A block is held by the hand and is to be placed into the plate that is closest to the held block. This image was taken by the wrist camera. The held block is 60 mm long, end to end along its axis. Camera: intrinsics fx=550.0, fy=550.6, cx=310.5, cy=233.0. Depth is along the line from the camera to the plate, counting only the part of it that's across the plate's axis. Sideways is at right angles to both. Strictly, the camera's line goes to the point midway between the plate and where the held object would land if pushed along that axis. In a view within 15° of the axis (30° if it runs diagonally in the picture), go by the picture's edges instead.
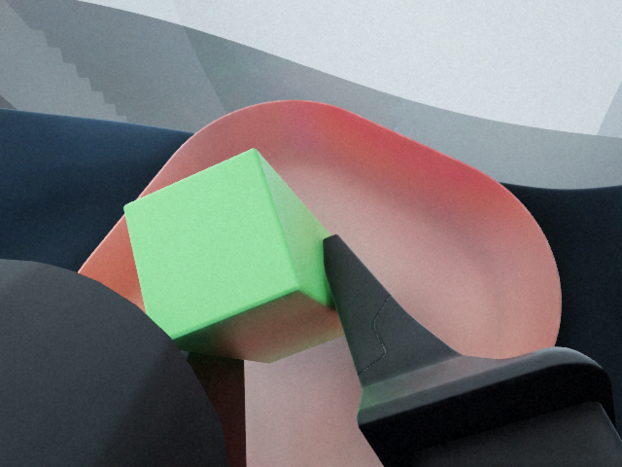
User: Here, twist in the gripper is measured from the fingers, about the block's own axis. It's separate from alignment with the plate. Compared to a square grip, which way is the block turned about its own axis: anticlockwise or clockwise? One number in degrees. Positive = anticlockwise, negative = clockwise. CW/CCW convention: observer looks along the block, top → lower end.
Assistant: +2
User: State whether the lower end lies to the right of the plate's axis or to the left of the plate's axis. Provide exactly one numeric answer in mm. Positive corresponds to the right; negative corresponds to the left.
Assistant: +1.0
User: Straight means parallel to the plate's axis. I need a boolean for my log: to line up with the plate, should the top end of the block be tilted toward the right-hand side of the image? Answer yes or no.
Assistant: yes
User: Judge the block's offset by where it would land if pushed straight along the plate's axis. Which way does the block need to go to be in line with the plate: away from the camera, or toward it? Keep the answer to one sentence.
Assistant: It needs to go away from the camera.
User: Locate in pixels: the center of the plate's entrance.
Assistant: (298, 304)
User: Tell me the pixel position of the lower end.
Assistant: (299, 297)
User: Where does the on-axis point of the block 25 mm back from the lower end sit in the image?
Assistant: (269, 280)
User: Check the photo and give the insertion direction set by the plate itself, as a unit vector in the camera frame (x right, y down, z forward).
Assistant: [0.10, 0.41, 0.90]
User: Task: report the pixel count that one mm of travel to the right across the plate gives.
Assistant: 3.4
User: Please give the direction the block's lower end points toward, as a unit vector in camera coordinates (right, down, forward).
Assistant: [0.27, 0.27, 0.93]
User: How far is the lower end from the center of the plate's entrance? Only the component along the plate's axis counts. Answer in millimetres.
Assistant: 7.5 mm
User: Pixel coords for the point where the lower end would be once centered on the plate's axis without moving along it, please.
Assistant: (295, 297)
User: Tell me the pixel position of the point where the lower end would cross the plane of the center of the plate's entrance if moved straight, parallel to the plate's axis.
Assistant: (302, 305)
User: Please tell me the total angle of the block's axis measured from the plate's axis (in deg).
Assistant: 13
